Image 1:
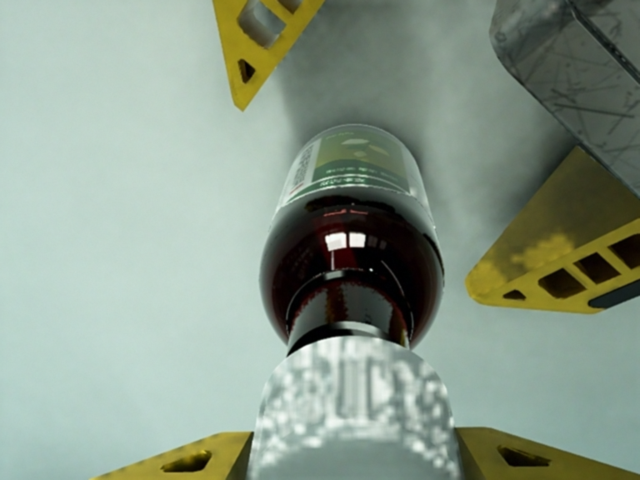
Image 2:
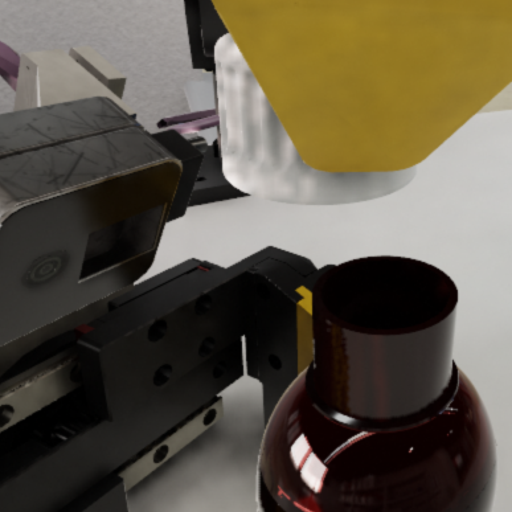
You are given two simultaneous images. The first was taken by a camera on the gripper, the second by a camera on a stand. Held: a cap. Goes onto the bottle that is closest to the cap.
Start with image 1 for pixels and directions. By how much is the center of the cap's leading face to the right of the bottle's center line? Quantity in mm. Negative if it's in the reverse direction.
1.4

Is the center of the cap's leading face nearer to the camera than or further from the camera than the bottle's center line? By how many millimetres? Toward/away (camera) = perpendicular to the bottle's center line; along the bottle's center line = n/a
nearer, 10.5 mm

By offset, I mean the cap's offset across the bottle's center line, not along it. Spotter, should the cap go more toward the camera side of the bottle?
No

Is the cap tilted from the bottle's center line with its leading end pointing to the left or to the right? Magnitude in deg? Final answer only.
left, 1 degree
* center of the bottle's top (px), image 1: (347, 376)
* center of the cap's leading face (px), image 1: (354, 415)
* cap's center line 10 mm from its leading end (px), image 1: (354, 463)
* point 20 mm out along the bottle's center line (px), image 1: (344, 449)
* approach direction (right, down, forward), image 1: [0.06, -0.42, 0.91]
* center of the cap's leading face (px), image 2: (323, 166)
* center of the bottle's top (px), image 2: (386, 291)
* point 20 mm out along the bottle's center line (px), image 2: (389, 188)
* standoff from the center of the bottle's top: 23.5 mm
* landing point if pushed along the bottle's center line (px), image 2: (325, 291)
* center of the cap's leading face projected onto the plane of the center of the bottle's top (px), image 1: (355, 332)

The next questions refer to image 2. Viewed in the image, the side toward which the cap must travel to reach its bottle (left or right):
Right

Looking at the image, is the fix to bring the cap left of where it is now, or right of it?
The fix is to bring it right.
